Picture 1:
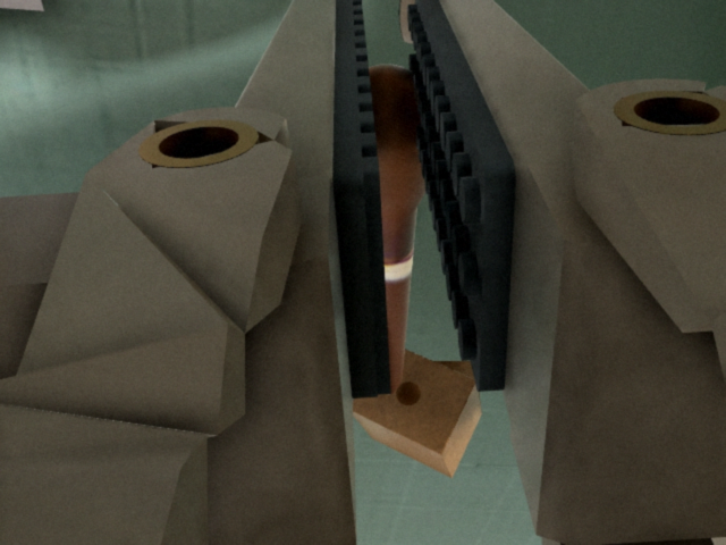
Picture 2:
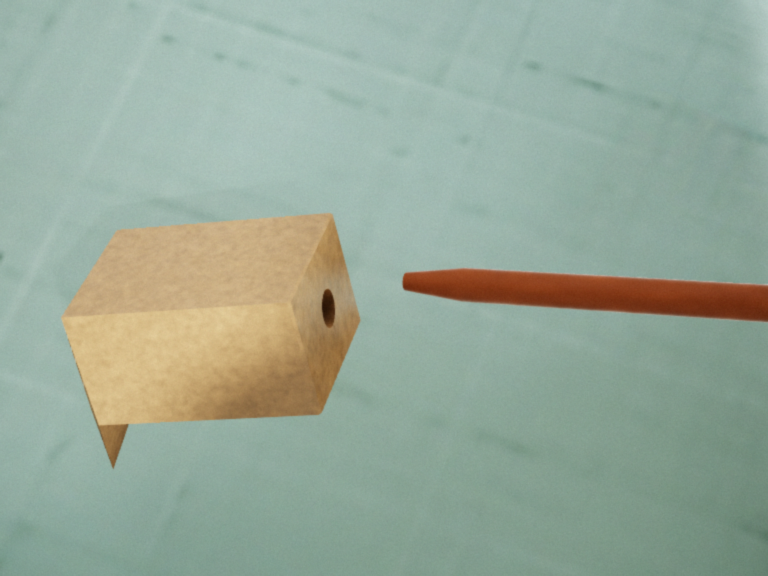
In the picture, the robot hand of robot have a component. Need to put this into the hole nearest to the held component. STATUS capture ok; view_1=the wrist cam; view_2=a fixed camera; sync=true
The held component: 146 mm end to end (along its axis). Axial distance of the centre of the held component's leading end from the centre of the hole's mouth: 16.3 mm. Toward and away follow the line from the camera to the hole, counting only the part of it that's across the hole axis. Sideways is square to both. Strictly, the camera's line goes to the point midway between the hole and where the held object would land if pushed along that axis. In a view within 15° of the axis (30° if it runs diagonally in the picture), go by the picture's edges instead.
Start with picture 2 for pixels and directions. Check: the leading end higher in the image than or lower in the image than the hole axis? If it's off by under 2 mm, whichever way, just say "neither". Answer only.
higher
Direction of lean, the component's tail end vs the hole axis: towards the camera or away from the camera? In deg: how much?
5 degrees towards
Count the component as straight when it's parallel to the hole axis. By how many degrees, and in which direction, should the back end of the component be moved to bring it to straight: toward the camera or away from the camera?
5°, away from the camera
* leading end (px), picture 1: [390, 388]
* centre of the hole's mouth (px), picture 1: [408, 393]
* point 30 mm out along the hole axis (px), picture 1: [395, 366]
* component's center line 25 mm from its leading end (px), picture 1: [390, 365]
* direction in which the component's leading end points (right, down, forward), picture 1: [0.04, 0.39, 0.92]
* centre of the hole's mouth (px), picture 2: [328, 308]
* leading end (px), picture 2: [405, 281]
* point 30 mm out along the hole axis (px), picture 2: [476, 298]
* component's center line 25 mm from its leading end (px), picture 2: [528, 287]
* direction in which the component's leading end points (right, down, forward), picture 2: [-0.92, -0.05, 0.38]
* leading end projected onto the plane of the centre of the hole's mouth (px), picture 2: [326, 286]
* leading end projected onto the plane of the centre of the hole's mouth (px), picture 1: [397, 401]
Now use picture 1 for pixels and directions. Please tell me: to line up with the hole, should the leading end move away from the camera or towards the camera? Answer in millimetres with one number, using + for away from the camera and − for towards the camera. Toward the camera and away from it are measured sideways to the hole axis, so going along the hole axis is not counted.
0.8
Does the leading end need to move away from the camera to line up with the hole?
yes
